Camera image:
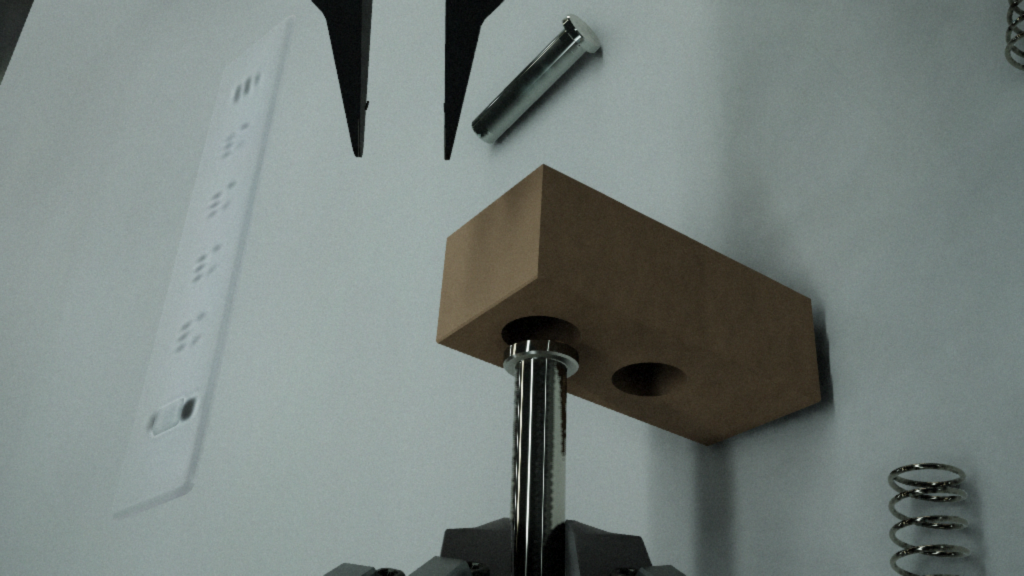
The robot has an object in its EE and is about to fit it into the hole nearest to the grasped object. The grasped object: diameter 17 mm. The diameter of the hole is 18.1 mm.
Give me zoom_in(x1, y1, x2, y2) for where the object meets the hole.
zoom_in(290, 136, 730, 576)
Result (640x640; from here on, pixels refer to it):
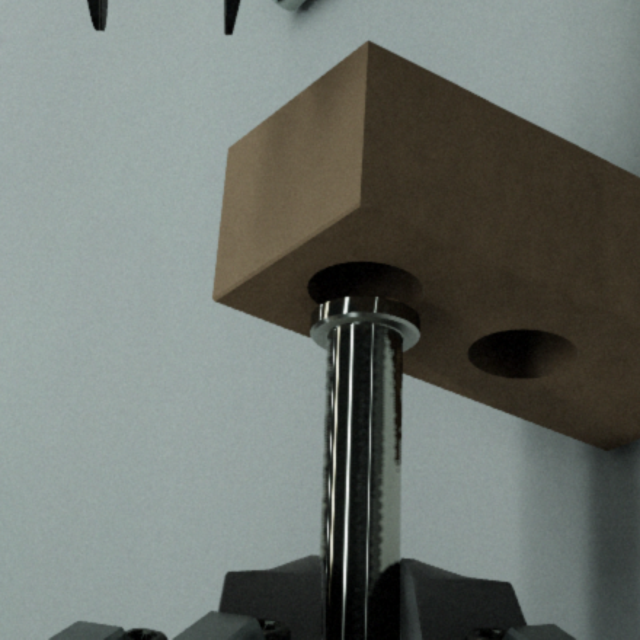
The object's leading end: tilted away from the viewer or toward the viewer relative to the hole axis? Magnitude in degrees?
Toward, 4 degrees
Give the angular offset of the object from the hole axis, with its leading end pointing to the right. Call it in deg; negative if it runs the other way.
-1
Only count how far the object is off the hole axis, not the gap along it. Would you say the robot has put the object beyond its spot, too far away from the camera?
Yes
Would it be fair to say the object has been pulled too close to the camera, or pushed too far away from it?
pushed
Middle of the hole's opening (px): (365, 290)
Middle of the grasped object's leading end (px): (365, 316)
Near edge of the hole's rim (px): (367, 261)
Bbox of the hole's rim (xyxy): [307, 261, 424, 318]
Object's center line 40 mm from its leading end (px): (359, 570)
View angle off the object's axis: 66 degrees
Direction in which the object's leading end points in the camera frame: [0.03, -0.88, 0.46]
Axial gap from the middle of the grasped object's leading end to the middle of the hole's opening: 2.4 mm
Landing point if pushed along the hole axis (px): (365, 302)
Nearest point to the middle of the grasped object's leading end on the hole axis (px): (365, 304)
